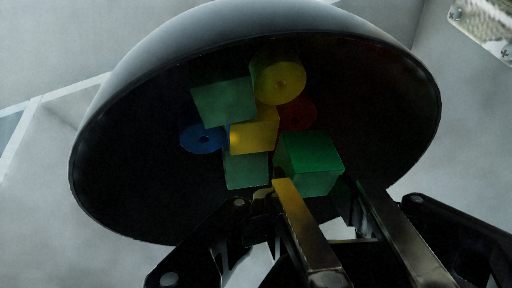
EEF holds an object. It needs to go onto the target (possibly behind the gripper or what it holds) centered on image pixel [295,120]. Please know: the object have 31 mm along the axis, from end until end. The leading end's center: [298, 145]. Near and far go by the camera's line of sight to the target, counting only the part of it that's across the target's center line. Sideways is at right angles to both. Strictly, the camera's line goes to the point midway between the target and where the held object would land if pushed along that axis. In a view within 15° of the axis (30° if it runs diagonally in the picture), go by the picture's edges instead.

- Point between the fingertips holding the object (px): [305, 177]
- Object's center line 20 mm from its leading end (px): [306, 169]
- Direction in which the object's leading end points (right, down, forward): [-0.18, -0.77, 0.61]
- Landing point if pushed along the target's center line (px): [291, 127]
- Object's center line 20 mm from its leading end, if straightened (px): [307, 170]
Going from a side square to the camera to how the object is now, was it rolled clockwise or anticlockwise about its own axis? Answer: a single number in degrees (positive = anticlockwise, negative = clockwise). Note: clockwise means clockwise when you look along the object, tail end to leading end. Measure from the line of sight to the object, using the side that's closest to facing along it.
-27.3
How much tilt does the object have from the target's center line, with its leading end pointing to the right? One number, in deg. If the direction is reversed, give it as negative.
0.5
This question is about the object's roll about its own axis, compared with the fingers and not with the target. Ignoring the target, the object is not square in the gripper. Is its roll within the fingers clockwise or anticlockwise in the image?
Clockwise
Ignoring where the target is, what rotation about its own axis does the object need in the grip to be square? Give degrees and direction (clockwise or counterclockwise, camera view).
8.9° counterclockwise
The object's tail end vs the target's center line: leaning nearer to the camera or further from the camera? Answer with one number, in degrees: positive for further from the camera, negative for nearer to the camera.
-0.9
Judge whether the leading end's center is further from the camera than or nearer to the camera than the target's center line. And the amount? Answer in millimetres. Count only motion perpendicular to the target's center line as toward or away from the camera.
6.0 mm further
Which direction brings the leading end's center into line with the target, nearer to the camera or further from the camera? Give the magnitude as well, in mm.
6.0 mm nearer
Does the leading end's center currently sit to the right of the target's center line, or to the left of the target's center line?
Left
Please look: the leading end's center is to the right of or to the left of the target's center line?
Left
